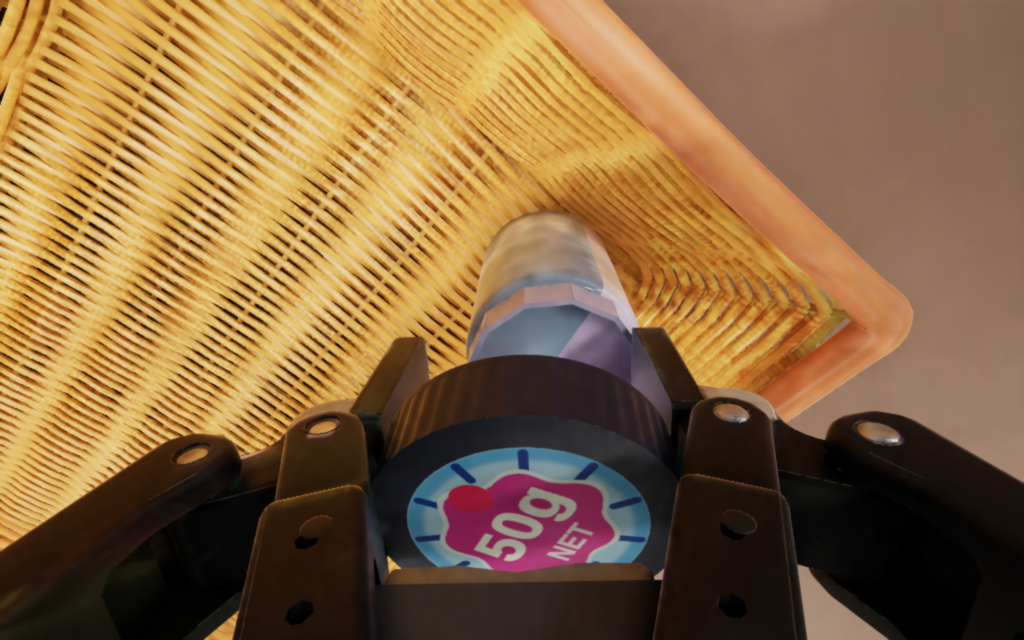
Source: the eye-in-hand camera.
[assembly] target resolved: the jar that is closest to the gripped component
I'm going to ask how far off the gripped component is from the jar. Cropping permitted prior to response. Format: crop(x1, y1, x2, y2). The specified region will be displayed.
crop(280, 110, 810, 640)
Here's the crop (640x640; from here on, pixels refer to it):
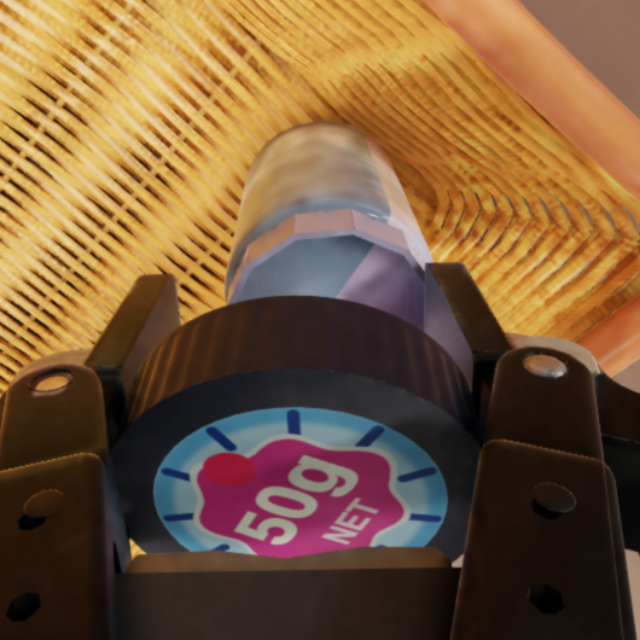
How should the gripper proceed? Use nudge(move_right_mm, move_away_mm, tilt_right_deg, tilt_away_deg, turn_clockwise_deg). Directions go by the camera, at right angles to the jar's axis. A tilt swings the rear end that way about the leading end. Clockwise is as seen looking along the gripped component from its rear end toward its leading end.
nudge(6.7, 6.5, 1, -7, 0)
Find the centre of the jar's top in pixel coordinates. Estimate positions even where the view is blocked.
[333, 326]
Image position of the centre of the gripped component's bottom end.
[299, 427]
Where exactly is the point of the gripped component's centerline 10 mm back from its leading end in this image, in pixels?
[298, 484]
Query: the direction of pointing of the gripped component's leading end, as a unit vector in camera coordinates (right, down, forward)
[0.04, -0.56, 0.82]
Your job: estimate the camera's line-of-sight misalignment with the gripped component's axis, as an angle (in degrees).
50
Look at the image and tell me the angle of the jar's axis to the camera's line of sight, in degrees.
34
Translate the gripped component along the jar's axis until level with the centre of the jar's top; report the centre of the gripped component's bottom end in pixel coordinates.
[299, 301]
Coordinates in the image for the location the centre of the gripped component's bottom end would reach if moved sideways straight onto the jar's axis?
[344, 457]
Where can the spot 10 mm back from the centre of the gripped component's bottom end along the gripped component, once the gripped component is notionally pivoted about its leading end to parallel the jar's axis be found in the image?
[299, 477]
